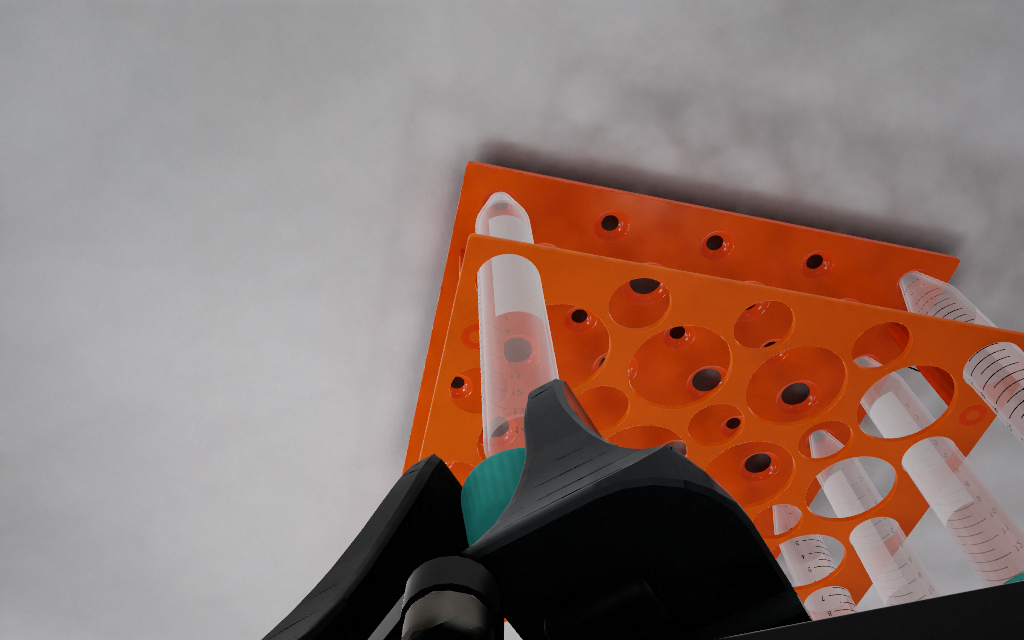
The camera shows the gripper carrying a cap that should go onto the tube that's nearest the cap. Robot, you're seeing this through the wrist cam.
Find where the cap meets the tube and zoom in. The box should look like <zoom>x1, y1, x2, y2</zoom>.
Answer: <zoom>380, 380, 600, 600</zoom>
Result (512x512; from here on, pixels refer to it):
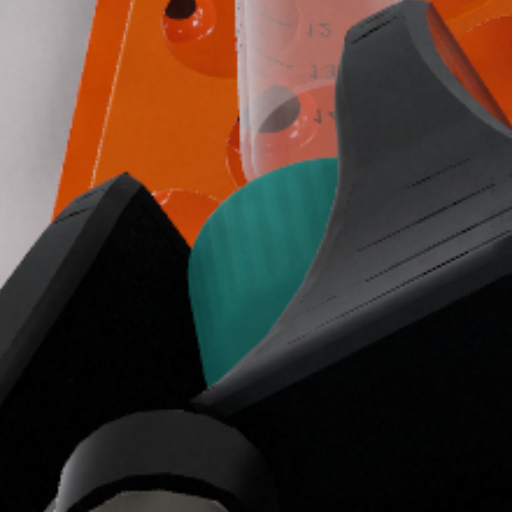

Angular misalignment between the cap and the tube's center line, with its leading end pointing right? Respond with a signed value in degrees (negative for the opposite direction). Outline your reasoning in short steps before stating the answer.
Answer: Leading end at (326, 261)
10 mm back along its center line: (346, 360)
If it were straight, that would be at (335, 364)
The difference has a component of 11.0 px right
At about 13.97 px/mm, that's 11.0 / 13.97 = 0.8 mm
Its tail end leans asin(0.8 / 10) = 5° that way, so its leading end points left
Final answer: -5

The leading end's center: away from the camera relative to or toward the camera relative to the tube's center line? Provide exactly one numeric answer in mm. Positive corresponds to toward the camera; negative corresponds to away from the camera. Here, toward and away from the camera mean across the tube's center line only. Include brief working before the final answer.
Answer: Leading end at (326, 261), tube at (342, 153)
Gap along the axis ≈ 13.5 mm
Pushed straight on, it lands at (316, 140)
Its miss has a component of 15.2 px toward the camera
Scale that way ≈ 8.99 px/mm
Offset = 15.2 / 8.99 = 1.7 mm
Final answer: 1.7

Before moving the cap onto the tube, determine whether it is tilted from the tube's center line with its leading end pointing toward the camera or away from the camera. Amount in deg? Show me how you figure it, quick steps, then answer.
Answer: If it were straight, the cap would be seen about 46° from end-on
It's seen about 45° from end-on
Its tail end leans 46 - 45 = 1° toward the camera, so its leading end points away from the camera
Final answer: Away, 1 degree
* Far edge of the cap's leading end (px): (336, 358)
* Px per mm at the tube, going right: 12.0
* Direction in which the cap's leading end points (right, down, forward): [-0.13, -0.52, 0.85]
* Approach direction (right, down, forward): [-0.05, -0.55, 0.83]
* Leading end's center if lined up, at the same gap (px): (354, 274)
